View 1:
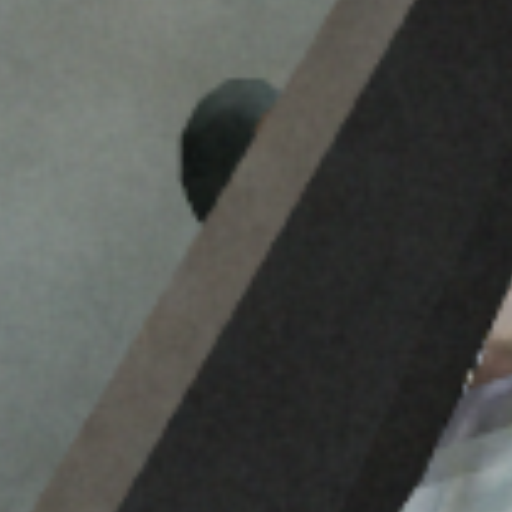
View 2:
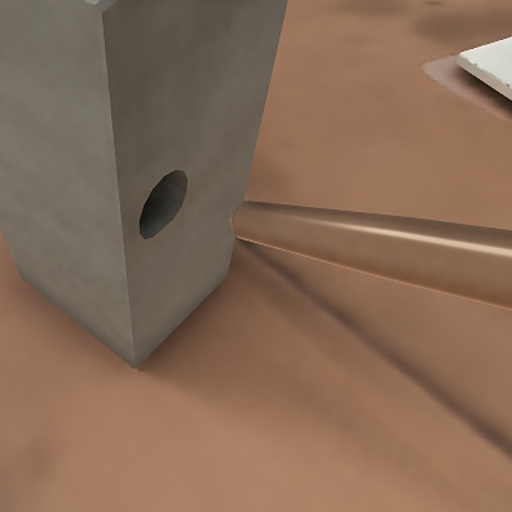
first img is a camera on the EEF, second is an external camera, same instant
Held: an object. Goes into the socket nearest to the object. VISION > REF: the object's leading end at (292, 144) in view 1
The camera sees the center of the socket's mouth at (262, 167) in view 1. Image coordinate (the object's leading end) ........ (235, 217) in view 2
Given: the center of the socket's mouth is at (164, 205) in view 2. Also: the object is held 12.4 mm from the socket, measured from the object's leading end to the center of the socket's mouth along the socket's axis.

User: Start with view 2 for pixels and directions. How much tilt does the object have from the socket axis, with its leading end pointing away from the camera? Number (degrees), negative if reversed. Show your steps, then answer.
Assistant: If it were straight, the object would be seen about 72° from end-on
It's seen about 61° from end-on
Its rear end leans 72 - 61 = 11° nearer to the camera, so its leading end points further from the camera
Answer: 11
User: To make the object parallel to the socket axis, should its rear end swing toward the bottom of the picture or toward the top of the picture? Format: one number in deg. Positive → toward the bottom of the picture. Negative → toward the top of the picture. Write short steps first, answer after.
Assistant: Leading end at (235, 217)
20 mm back along its center line: (386, 246)
If it were straight, that would be at (369, 284)
The difference has a component of 41.0 px toward the top of the picture
At about 8.72 px/mm, that's 41.0 / 8.72 = 4.7 mm
Its rear end leans asin(4.7 / 20) = 14° that way, so its leading end points toward the bottom of the picture
Answer: 14
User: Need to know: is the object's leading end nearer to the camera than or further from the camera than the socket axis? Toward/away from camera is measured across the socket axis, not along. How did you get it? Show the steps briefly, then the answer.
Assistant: View 2: leading end at (235, 217), socket at (164, 205)
View 1: leading end at (292, 144), socket at (262, 167)
Let g be the gap along the axis, d the offset away from view 2's camera, and s the offset downward in view 2
s ≈ -3.3 mm
In view 2 it looks 10.5 mm out along the axis: 0.9 g + 0.44 d + 0.01 s = 10.5
In view 1 it looks 0.0 mm across the axis (down is positive): -0.91 d + 0.42 s = 0.0
Solving: g = 12.4 mm, d = -1.5 mm
Answer: Nearer
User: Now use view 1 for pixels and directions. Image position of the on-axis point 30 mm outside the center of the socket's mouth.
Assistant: (449, 27)
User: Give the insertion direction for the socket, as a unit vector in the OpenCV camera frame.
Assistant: [-0.33, 0.26, 0.91]
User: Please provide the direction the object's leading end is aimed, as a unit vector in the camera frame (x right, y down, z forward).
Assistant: [-0.15, 0.02, 0.99]
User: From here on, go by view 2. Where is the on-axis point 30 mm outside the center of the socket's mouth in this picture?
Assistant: (336, 296)
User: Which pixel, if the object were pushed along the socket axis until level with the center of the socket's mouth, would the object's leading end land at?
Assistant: (170, 185)
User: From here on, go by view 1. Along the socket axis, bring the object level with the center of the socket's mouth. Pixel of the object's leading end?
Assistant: (224, 194)
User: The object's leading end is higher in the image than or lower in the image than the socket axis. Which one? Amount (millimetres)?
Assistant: 2.3 mm lower
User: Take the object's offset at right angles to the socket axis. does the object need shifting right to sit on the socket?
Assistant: yes
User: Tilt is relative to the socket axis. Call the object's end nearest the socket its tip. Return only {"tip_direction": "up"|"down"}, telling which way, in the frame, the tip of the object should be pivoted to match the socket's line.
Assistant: {"tip_direction": "down"}
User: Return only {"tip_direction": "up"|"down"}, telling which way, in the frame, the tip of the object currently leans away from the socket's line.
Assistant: {"tip_direction": "up"}
